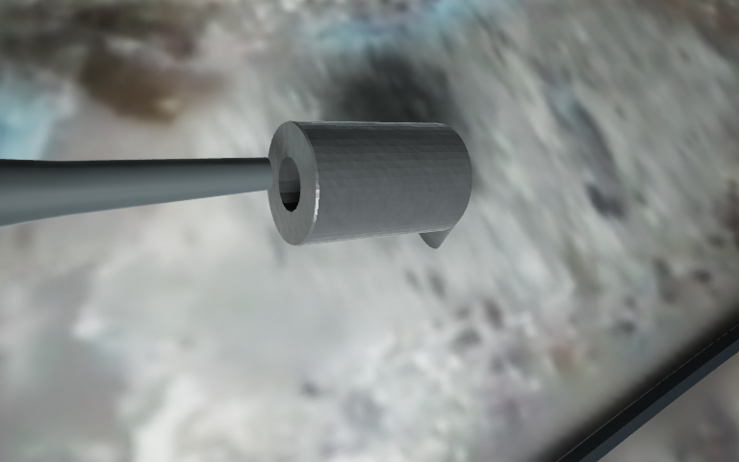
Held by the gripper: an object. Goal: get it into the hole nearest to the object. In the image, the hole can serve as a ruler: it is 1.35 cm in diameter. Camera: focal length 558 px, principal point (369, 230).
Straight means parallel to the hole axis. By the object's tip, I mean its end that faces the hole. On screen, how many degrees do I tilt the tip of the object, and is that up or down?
2.0°, down

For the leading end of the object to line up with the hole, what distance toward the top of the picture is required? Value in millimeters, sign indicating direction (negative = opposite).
-2.8

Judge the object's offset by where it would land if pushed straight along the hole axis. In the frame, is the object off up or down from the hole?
up

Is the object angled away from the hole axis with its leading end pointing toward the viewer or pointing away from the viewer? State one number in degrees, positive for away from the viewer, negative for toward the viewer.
-4.5

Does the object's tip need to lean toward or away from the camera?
It needs to lean away from the camera.

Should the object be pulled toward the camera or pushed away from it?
pushed

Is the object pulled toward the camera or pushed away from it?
pulled
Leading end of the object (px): (267, 173)
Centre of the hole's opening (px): (289, 184)
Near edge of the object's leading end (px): (272, 173)
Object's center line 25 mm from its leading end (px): (153, 181)
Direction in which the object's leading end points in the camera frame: [0.89, -0.12, 0.44]
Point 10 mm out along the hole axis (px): (249, 186)
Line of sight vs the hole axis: 66.9°
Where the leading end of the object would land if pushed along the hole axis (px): (293, 172)
